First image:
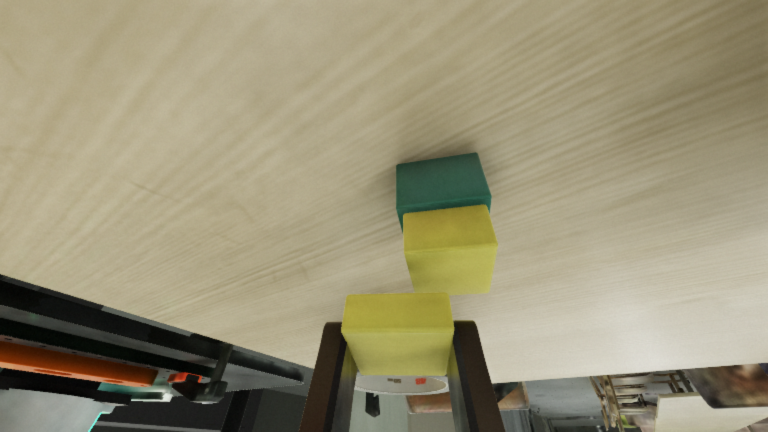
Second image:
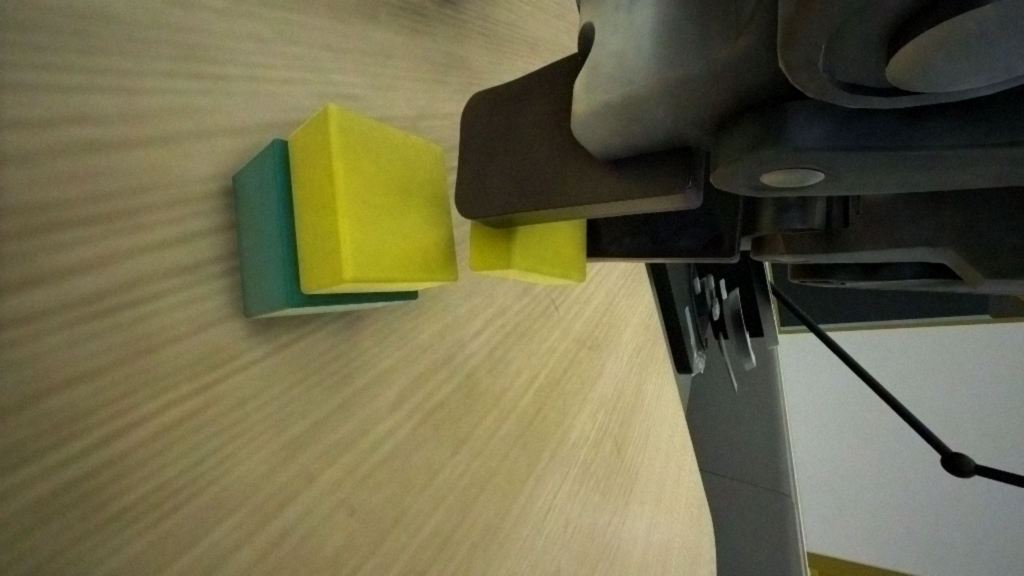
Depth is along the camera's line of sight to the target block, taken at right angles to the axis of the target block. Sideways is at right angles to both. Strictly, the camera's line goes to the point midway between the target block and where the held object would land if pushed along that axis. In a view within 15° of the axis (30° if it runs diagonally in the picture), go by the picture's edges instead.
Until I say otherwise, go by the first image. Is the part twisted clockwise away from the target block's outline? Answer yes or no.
Yes

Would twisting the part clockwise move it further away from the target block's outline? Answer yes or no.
Yes

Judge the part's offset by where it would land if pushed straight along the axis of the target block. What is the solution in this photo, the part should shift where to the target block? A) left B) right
B

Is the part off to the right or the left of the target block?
It's off to the left.

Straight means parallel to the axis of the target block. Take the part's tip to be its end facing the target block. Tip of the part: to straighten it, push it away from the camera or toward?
Toward

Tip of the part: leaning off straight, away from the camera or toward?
Away
